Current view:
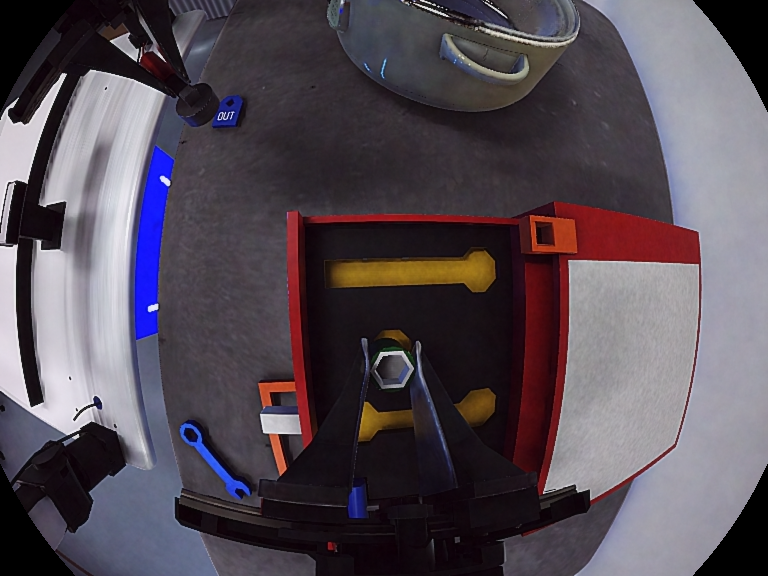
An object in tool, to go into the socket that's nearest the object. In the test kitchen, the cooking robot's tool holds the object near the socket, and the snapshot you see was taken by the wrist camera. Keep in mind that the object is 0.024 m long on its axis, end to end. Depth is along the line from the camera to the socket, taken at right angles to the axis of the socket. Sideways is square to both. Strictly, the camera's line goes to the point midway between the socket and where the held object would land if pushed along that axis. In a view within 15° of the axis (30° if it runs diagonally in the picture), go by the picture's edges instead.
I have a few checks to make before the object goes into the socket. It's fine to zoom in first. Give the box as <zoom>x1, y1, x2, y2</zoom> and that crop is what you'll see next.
<zoom>320, 290, 420, 390</zoom>
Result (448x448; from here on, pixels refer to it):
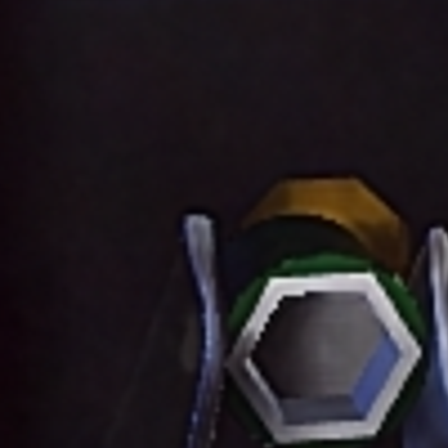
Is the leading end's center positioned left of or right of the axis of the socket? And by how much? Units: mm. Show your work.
Leading end at [294, 303], socket at [319, 269]
Gap along the axis ≈ 16.6 mm
Pushed straight in, it lands at [278, 272]
Its miss has a component of 37.0 px left
Scale that way ≈ 7.6 px/mm
Offset = 37.0 / 7.6 = 4.9 mm
Answer: left, 4.9 mm
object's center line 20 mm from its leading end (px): [318, 348]
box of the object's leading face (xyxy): [202, 213, 385, 390]
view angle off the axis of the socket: 15°
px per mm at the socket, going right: 7.6
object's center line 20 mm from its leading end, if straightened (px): [318, 351]
